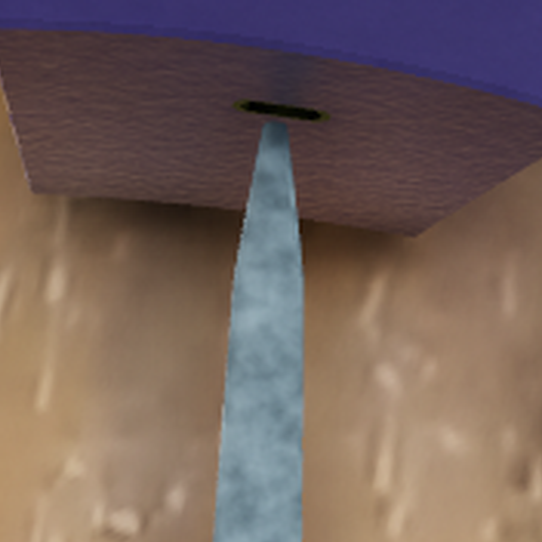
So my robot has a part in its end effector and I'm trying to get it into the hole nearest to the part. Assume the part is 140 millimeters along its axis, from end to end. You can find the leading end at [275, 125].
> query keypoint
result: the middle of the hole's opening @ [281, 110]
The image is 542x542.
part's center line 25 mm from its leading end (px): [261, 452]
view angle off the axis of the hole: 69°
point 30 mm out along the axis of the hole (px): [238, 505]
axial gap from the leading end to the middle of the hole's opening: 1.1 mm
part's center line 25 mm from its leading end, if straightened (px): [239, 450]
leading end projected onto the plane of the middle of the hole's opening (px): [276, 112]
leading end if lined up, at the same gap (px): [280, 123]
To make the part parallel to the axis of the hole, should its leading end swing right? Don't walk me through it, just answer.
yes
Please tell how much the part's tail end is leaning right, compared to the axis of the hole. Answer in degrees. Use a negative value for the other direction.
+4
